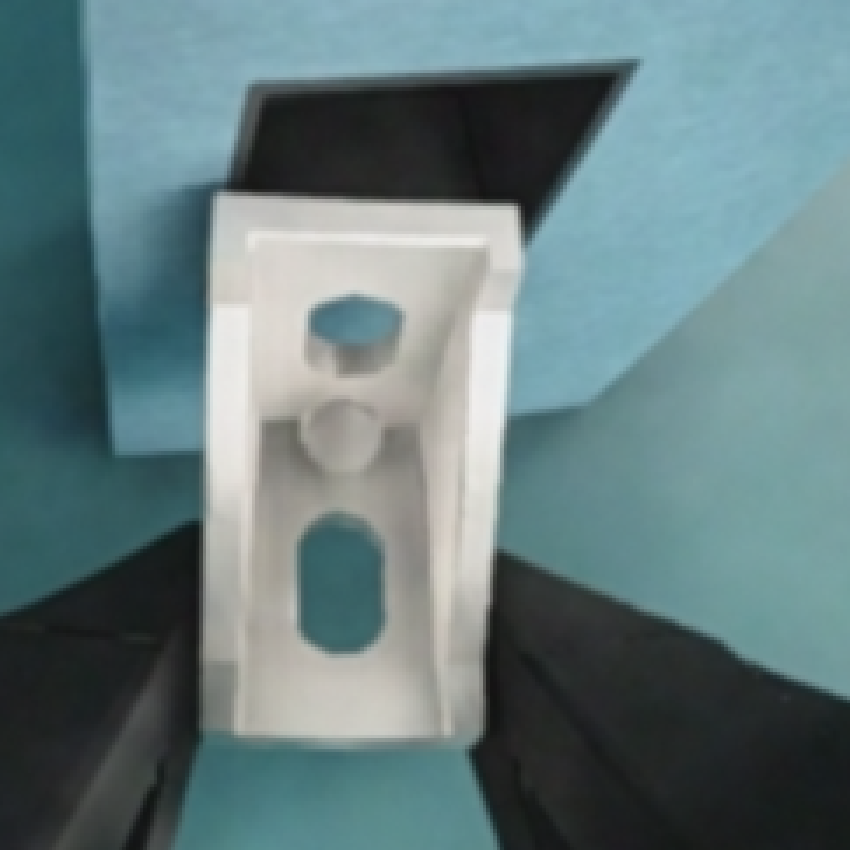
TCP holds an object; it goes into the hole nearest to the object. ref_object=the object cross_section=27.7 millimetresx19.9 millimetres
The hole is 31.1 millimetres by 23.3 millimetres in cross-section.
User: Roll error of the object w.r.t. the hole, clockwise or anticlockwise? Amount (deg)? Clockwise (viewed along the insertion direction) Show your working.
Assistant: Across its leading end, its midline runs from [207, 311] to [489, 319]
Matched to the hole, that would run from [207, 306] to [488, 324]
So it's rolled about 4° anticlockwise
=> Anticlockwise, 4°
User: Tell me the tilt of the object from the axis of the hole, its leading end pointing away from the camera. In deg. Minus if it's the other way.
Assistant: 13
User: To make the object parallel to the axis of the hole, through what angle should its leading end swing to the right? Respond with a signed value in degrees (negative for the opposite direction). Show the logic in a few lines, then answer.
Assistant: Leading end at [349, 317]
20 mm back along its center line: [352, 587]
If it were straight, that would be at [396, 598]
The difference has a component of 38.1 px to the left
At about 16.02 px/mm, that's 38.1 / 16.02 = 2.4 mm
Its tail end leans asin(2.4 / 20) = 7° that way, so its leading end points to the right
=> -7
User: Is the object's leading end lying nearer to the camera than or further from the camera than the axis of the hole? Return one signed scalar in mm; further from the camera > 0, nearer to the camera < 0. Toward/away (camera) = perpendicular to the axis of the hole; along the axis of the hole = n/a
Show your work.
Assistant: Leading end at [349, 317], hole at [399, 199]
Gap along the axis ≈ 6.4 mm
Pushed straight in, it lands at [336, 234]
Its miss has a component of 24.4 px further from the camera
Scale that way ≈ 5.53 px/mm
Offset = 24.4 / 5.53 = 4.4 mm
=> 4.4
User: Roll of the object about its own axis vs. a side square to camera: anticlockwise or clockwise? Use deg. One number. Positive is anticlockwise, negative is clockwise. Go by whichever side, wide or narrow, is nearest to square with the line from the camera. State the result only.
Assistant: -5
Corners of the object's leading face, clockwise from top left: [204, 192], [526, 203], [461, 408], [210, 402]
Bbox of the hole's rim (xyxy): [218, 71, 631, 293]
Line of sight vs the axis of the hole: 66°
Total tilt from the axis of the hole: 15°
